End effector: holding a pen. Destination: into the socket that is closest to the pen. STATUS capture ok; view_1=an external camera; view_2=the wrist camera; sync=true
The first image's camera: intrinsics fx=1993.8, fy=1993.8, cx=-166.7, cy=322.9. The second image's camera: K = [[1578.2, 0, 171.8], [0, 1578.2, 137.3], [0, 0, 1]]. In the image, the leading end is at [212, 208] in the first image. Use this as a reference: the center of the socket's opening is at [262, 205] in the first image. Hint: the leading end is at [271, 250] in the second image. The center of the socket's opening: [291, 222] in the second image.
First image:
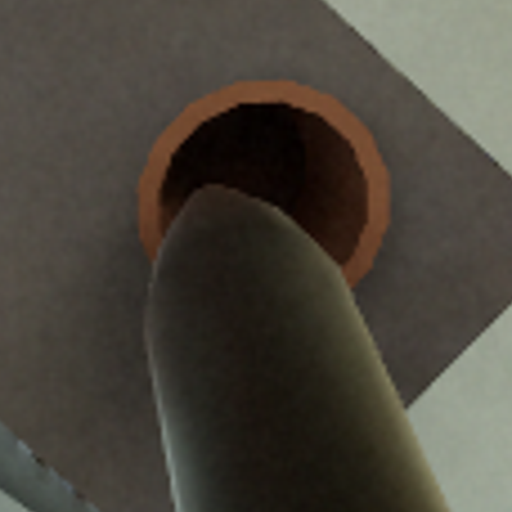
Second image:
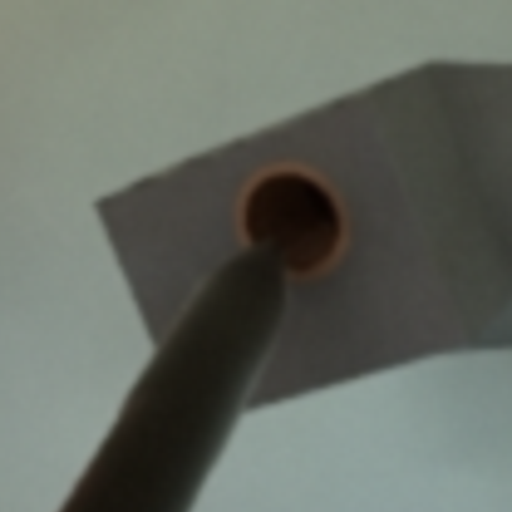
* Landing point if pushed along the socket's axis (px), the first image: [206, 202]
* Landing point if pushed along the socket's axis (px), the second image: [279, 245]
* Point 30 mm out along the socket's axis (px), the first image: [362, 287]
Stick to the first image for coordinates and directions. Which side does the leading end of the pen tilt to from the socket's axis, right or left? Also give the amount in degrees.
1° right
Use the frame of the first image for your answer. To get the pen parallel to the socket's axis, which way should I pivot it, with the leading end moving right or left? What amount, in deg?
1° left
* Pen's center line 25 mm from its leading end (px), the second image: [225, 331]
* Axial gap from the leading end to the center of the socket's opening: 3 mm
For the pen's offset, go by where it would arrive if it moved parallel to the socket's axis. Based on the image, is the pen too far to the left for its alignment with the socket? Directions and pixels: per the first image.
Yes
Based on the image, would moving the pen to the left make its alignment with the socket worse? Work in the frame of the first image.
Yes
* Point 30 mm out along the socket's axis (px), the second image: [190, 287]
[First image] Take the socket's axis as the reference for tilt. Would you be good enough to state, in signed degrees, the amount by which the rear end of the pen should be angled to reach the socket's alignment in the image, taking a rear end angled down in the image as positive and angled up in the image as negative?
-12°
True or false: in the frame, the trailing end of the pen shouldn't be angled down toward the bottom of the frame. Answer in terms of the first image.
True
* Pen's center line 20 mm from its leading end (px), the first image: [254, 335]
